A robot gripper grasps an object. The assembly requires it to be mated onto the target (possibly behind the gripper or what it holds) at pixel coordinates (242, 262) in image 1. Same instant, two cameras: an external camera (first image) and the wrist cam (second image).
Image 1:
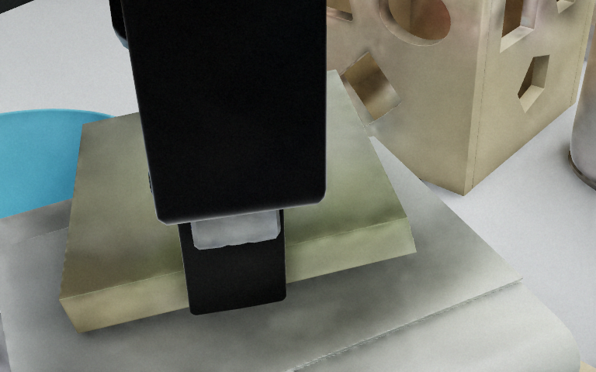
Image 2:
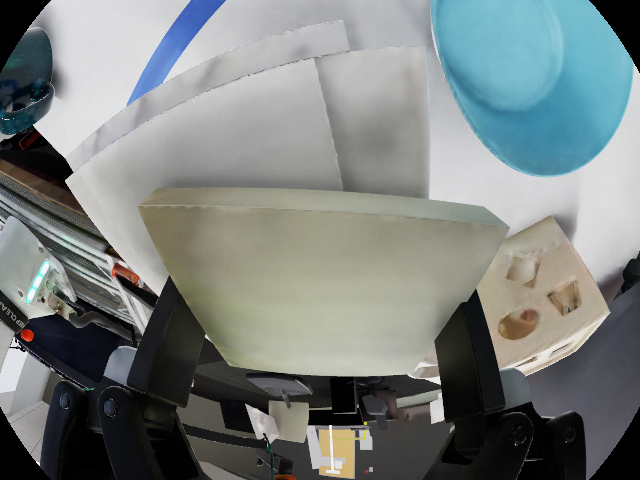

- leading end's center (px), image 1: [233, 195]
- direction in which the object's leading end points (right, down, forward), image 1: [0.13, 0.80, 0.58]
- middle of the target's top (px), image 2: [247, 288]
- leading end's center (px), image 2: [318, 305]
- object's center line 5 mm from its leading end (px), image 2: [318, 318]
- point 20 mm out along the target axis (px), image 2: [233, 345]
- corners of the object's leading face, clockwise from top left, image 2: [156, 187], [488, 196], [404, 355], [233, 349]
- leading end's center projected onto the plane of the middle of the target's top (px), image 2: [319, 295]
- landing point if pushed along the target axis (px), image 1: [235, 206]

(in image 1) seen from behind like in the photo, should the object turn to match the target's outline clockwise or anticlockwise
anticlockwise

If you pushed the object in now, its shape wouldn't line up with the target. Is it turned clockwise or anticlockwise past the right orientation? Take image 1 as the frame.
It's turned clockwise past it.

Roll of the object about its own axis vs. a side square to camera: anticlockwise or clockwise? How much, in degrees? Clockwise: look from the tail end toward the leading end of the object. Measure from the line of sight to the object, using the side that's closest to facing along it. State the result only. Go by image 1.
0°

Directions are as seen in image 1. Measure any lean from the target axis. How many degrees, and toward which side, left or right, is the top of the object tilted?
5 degrees, left

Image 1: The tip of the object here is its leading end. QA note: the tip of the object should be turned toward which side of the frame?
Left

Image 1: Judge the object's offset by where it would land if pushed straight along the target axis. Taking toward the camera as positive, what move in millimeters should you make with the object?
23 mm

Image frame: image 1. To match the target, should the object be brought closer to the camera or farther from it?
Closer

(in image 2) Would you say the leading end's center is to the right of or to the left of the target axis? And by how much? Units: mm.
23 mm right

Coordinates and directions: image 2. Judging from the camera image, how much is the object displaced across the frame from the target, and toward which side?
23 mm toward the right
